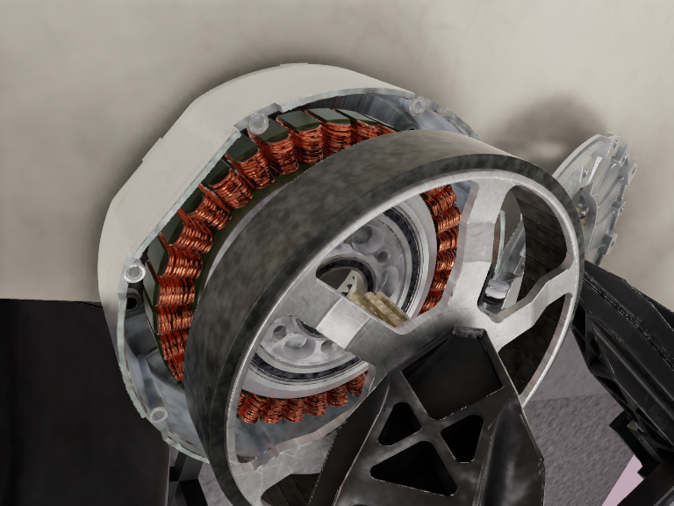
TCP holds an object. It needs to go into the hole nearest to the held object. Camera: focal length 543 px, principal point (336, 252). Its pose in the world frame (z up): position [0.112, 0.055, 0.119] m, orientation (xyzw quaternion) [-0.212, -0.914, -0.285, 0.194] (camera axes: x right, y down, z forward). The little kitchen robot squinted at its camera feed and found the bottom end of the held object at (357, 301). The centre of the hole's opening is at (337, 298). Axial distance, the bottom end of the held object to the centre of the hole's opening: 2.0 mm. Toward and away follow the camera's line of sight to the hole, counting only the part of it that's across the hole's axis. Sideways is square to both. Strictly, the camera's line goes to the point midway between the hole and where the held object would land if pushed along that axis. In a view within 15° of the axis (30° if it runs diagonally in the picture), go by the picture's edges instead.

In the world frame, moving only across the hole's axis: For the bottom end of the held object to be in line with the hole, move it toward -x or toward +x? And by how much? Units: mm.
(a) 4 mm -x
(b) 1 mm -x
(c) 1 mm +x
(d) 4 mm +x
d
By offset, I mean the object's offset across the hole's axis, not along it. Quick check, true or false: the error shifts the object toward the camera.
False
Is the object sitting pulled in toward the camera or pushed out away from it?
Pushed out away from the camera, 3 mm.
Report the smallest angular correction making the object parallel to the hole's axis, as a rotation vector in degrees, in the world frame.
[1, 0, 0]
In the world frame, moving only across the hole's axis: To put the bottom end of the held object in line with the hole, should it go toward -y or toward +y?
-y
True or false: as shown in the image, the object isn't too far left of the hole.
True
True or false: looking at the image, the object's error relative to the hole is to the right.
True
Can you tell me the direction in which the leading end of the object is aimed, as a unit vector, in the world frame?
[0.01, -0.01, -1.00]
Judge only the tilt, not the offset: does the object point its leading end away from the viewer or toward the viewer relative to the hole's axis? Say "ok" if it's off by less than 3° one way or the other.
ok
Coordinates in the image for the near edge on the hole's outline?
(319, 280)
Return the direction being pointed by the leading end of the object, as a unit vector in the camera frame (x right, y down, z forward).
[-0.49, -0.44, 0.75]
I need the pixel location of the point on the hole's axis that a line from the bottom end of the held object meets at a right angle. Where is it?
(341, 302)
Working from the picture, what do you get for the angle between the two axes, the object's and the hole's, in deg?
0.8°
